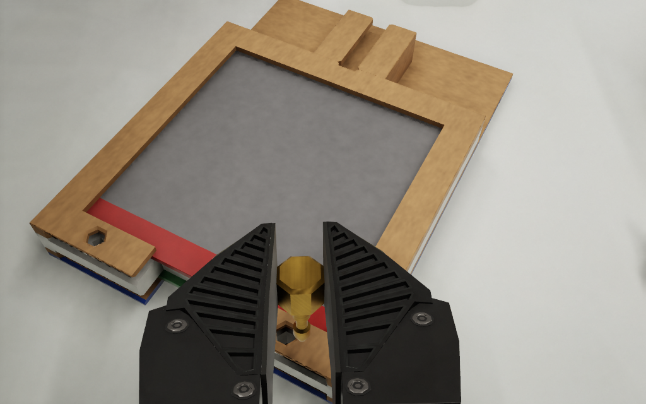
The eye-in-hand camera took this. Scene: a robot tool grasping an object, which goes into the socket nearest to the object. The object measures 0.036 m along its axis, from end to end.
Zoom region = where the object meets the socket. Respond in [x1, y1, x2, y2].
[220, 250, 340, 370]
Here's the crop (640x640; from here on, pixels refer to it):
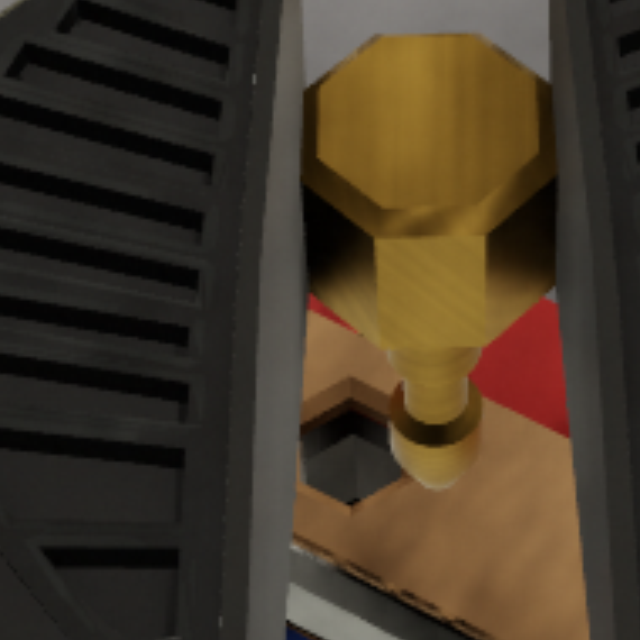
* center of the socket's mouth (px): (350, 445)
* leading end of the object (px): (437, 474)
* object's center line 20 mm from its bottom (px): (432, 291)
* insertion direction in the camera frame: [-0.01, 0.59, 0.81]
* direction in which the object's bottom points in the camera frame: [-0.01, 0.71, 0.70]
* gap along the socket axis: 8.2 mm
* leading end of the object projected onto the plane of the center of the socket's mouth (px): (439, 525)
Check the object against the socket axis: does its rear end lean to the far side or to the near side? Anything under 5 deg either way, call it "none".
far side
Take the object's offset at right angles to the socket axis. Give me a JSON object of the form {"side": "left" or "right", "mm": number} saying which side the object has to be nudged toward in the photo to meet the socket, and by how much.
{"side": "left", "mm": 5.7}
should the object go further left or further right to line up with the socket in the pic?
further left
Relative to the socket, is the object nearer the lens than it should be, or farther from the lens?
Nearer
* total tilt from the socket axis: 9.3 deg
